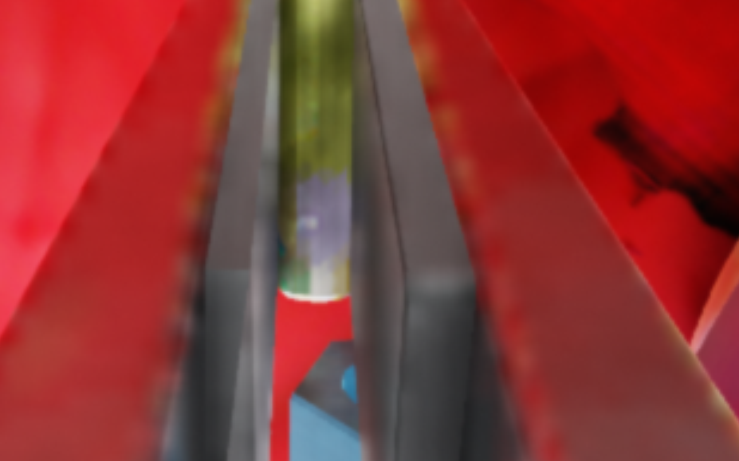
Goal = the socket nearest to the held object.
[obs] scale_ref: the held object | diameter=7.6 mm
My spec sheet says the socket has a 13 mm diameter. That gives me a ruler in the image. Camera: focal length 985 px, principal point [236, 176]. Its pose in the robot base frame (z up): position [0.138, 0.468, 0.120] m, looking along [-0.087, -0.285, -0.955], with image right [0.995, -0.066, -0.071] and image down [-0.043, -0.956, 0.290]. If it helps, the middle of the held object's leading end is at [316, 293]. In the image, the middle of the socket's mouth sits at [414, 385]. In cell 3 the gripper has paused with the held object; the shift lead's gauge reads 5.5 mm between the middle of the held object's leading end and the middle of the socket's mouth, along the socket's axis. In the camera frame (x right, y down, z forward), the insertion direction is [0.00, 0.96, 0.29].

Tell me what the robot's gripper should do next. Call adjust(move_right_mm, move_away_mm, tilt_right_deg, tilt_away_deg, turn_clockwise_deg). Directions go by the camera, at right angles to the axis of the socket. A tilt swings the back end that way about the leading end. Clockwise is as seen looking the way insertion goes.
adjust(9.3, -6.5, 1, -9, 0)
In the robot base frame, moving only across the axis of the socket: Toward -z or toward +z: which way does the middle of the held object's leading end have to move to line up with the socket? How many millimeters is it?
+z, 7 mm
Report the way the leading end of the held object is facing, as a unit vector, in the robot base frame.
[-0.05, -0.99, 0.16]
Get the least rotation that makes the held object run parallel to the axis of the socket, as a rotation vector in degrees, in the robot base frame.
[9, -1, -1]
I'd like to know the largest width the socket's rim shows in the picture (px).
146 px
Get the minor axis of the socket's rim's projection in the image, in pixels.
70 px
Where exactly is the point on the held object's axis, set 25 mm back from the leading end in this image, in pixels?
[319, 28]
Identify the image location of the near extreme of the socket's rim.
[416, 423]
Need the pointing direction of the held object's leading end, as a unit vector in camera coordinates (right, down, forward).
[0.00, 0.99, 0.13]
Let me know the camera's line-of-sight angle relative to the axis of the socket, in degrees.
62 deg
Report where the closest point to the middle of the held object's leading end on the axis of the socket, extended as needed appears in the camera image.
[417, 328]
